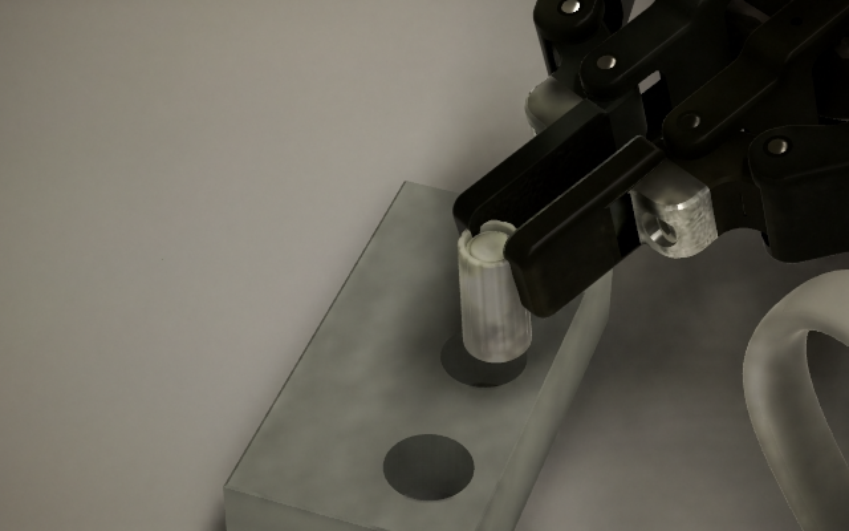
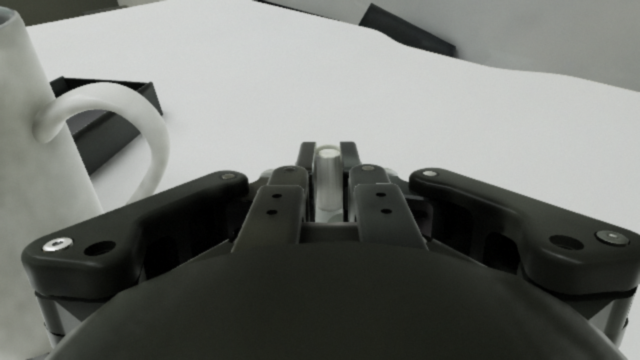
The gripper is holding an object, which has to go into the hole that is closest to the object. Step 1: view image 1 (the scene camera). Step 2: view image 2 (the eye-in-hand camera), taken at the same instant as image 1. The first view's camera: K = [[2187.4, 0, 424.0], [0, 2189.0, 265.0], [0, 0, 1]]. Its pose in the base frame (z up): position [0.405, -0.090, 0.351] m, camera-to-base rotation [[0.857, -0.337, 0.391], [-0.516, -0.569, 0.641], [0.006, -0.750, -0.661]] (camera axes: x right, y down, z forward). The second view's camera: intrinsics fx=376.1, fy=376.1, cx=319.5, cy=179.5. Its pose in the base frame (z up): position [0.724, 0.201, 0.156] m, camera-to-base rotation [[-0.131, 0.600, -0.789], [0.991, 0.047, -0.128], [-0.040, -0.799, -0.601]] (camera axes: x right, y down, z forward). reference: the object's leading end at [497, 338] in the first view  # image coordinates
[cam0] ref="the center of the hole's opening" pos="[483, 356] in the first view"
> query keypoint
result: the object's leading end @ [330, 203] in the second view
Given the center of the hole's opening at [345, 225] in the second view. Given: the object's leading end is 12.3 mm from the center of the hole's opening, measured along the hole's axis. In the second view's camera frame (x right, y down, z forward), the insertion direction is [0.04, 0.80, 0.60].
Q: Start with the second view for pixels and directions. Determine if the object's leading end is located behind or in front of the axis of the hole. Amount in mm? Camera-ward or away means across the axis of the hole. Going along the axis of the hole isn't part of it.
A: behind, 2 mm

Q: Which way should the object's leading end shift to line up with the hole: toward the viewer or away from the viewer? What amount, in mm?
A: toward, 2 mm

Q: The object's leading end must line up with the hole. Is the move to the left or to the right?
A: right

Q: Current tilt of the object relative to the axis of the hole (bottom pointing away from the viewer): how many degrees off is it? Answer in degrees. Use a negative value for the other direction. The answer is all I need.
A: -5.7

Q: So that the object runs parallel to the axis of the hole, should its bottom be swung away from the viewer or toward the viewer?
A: away
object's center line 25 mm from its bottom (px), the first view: [491, 252]
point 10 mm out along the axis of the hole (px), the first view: [484, 322]
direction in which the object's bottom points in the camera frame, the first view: [0.07, 0.70, 0.71]
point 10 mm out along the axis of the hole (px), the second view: [345, 210]
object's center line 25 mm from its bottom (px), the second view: [328, 156]
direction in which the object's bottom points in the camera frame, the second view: [0.04, 0.85, 0.52]
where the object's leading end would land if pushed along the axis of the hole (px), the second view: [330, 222]
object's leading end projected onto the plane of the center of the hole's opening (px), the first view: [495, 380]

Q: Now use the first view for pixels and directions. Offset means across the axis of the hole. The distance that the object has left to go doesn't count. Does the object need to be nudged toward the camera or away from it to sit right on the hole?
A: Away from it
